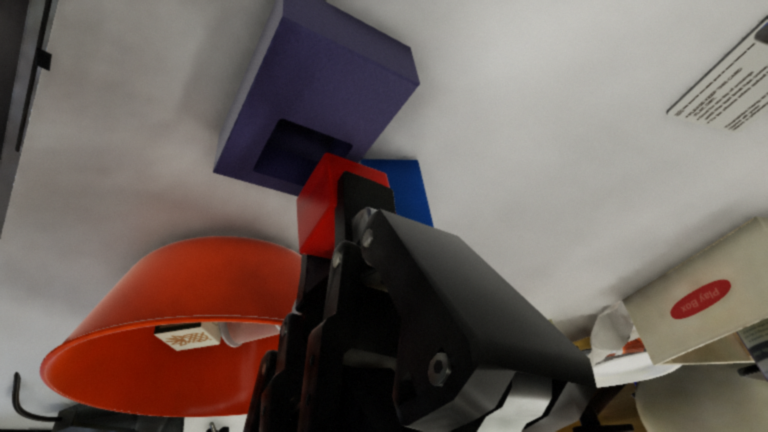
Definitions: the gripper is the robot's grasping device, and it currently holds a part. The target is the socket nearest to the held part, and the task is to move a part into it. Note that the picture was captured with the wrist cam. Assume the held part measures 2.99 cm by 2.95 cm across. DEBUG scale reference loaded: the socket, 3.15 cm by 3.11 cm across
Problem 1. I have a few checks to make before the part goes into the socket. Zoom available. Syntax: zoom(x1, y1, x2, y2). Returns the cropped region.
zoom(200, 30, 470, 300)
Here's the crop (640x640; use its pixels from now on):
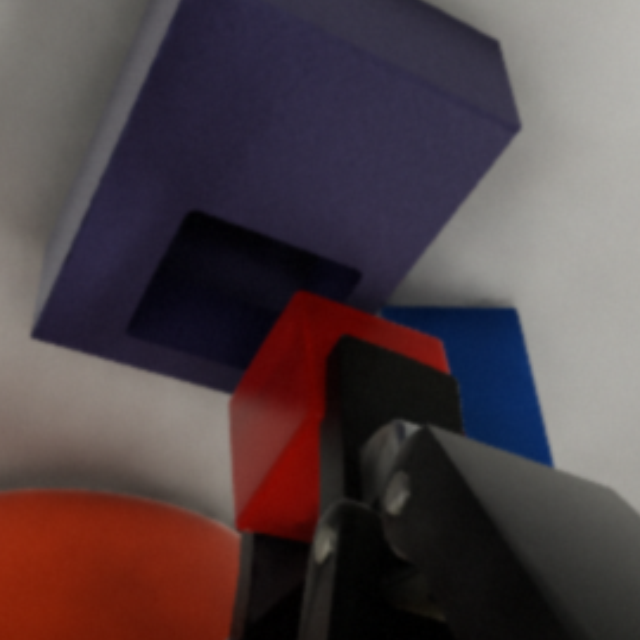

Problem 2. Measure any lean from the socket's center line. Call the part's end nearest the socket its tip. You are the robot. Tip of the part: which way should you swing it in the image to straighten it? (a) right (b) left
a

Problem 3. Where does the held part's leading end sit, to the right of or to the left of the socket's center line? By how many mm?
Right, 15 mm

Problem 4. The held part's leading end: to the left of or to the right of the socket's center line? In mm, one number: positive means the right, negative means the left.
15

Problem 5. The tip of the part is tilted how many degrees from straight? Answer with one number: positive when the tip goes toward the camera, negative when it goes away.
-6°

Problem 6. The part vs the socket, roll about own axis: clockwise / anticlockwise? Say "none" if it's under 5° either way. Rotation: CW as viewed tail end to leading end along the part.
none

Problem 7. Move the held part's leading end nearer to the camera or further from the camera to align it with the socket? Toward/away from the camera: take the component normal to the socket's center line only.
Nearer

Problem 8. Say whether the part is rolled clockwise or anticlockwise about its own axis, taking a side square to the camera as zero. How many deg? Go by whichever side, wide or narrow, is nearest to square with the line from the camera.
Clockwise, 34°

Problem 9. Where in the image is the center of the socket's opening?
[241, 303]

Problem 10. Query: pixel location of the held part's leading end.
[333, 370]

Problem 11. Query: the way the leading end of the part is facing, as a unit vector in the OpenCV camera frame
[-0.17, -0.74, 0.66]

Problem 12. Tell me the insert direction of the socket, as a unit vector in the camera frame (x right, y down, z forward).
[-0.11, -0.80, 0.59]

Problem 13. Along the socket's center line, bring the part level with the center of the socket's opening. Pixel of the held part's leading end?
[332, 352]

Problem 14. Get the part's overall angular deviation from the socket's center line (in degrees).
6°
